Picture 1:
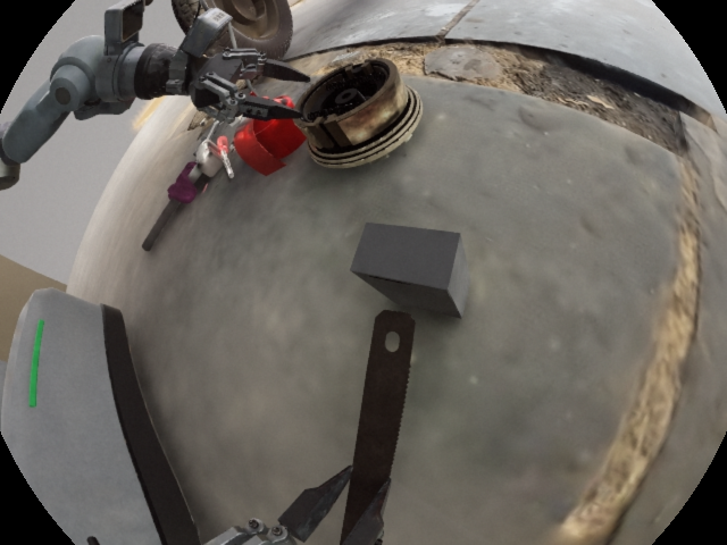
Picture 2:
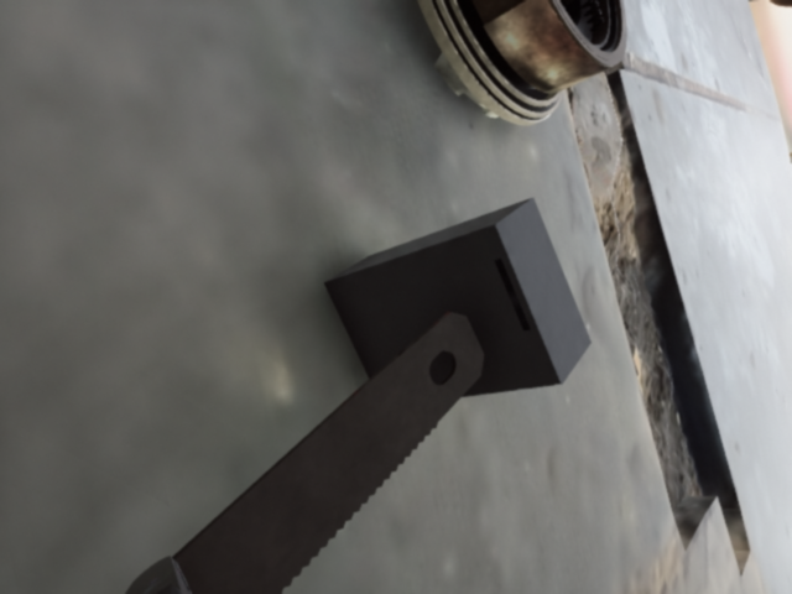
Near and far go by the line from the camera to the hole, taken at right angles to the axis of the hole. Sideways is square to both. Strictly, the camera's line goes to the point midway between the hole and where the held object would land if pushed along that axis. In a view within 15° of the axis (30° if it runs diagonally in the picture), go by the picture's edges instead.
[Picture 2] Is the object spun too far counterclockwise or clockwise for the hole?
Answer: Clockwise

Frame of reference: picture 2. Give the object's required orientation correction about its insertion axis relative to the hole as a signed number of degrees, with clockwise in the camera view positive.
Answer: -4°

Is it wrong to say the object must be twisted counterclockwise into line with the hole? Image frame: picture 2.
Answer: No

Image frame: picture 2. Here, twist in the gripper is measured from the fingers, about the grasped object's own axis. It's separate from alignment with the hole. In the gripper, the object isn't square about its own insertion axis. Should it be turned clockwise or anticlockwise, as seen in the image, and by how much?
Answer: anticlockwise, 3°

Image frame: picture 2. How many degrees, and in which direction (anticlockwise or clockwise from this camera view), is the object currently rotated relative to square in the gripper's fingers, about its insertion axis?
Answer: 3°, clockwise

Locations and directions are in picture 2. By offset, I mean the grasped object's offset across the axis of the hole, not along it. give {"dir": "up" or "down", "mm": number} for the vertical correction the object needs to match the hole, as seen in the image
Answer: {"dir": "up", "mm": 0.6}

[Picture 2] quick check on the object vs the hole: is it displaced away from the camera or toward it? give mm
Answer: away from the camera, 11.3 mm

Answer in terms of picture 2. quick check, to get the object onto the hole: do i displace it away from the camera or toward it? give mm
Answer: toward the camera, 11.3 mm

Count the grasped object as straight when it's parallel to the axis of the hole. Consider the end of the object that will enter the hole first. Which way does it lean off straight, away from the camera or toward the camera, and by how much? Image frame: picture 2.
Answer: Toward the camera, 13°

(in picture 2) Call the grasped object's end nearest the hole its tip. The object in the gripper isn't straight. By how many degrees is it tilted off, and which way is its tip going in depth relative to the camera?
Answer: 13°, tip toward the camera
